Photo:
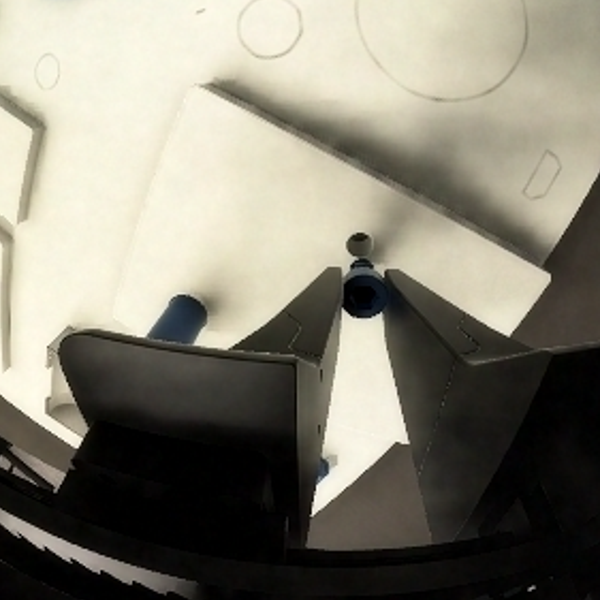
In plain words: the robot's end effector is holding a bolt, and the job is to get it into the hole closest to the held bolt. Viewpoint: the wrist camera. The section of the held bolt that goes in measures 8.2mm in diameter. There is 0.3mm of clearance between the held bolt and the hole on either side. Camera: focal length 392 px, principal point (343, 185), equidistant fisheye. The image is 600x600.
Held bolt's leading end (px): (361, 269)
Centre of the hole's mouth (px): (359, 245)
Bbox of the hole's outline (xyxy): [346, 233, 373, 257]
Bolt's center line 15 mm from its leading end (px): (362, 282)
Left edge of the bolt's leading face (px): (349, 270)
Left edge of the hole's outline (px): (346, 246)
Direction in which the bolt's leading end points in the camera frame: [0.02, -0.05, 1.00]
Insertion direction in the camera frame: [0.00, -0.25, 0.97]
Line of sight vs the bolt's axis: 15 degrees
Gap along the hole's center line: 5.2 mm
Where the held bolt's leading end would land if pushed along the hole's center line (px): (361, 262)
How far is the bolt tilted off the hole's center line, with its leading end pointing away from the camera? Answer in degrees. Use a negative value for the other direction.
11
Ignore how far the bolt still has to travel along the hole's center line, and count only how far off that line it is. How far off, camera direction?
6.6 mm too far from the camera.
